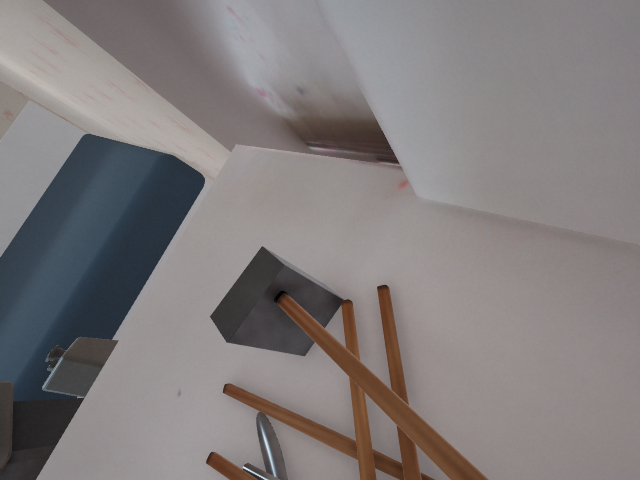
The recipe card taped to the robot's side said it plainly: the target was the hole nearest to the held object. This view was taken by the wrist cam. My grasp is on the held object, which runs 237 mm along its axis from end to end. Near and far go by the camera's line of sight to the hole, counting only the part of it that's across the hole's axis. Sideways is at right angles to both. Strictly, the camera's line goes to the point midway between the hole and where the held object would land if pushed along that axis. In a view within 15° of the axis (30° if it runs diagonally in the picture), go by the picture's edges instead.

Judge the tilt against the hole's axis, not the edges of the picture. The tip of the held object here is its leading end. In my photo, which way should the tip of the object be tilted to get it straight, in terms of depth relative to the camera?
Toward the camera
